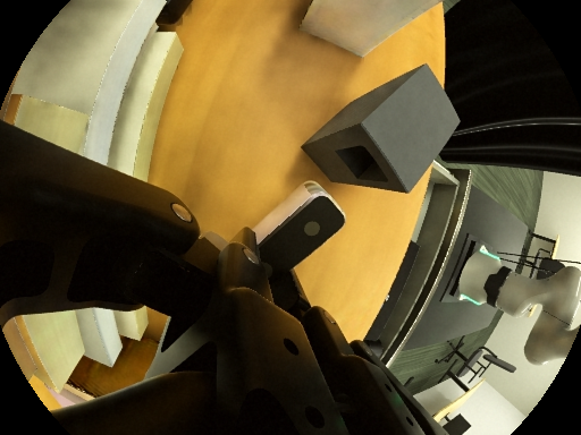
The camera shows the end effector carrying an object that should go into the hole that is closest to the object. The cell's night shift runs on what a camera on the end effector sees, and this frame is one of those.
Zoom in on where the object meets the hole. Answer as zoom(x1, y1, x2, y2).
zoom(230, 100, 460, 330)
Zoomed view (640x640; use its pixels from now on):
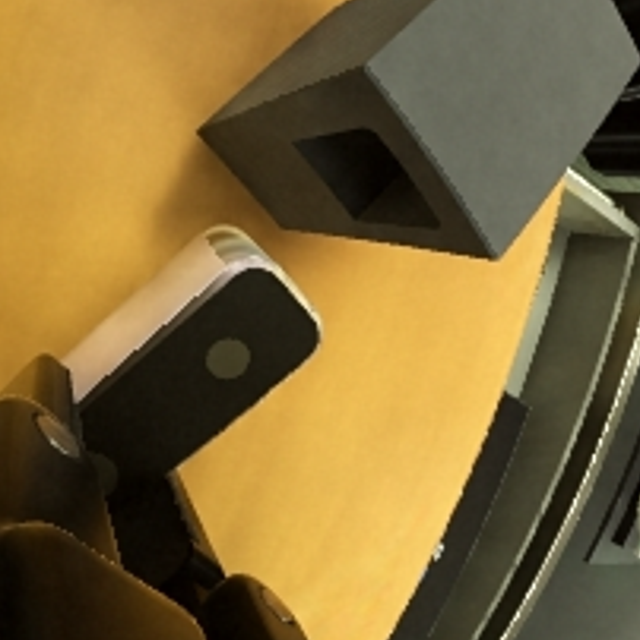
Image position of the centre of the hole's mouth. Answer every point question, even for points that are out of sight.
[362, 180]
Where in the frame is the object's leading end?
[278, 268]
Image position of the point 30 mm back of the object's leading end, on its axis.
[127, 400]
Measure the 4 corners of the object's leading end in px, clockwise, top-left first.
[230, 217], [266, 250], [336, 332], [286, 280]
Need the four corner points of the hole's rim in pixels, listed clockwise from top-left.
[290, 141], [372, 125], [446, 230], [354, 221]
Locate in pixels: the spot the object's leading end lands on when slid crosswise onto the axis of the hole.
[275, 270]
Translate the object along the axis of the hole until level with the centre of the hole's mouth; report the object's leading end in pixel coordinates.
[367, 176]
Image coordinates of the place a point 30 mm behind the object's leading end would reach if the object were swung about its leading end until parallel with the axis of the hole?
[131, 416]
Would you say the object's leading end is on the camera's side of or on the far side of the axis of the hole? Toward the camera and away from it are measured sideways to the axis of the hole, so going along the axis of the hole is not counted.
camera's side
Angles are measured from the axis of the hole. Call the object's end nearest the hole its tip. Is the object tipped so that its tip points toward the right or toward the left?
Its tip points toward the right.
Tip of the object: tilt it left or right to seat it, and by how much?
Left by 4°
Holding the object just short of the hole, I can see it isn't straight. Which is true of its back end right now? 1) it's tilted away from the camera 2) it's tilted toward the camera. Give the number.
1
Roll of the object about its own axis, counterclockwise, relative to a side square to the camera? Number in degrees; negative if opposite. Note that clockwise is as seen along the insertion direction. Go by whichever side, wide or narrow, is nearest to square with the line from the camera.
-20
